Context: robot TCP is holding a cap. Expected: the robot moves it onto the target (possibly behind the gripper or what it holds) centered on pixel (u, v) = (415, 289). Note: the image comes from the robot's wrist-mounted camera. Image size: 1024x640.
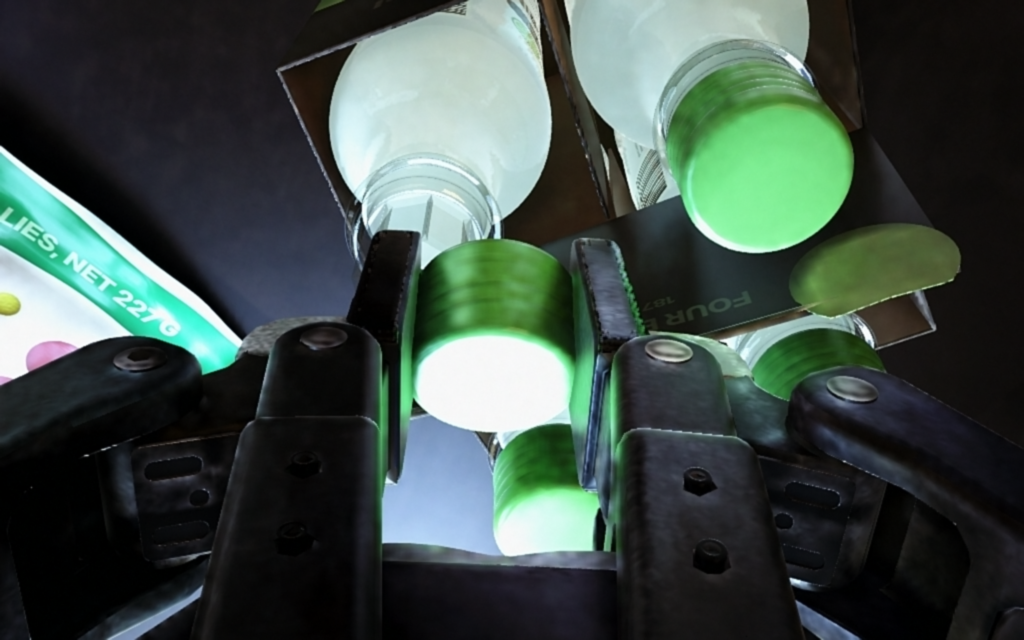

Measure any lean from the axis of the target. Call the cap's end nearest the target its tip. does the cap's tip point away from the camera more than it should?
no

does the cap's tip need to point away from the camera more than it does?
yes

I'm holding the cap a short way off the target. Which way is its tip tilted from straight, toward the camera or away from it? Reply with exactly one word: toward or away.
toward

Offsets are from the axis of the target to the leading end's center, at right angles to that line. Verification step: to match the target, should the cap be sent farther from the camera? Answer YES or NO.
YES

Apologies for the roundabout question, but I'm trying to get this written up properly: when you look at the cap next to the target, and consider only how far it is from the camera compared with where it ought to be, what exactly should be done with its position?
Move it farther from the camera

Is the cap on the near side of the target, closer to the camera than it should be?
Yes

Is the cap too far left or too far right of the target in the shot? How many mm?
Right, 12.6 mm

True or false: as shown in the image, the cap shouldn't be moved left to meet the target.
False

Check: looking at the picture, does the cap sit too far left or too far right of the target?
Too far right
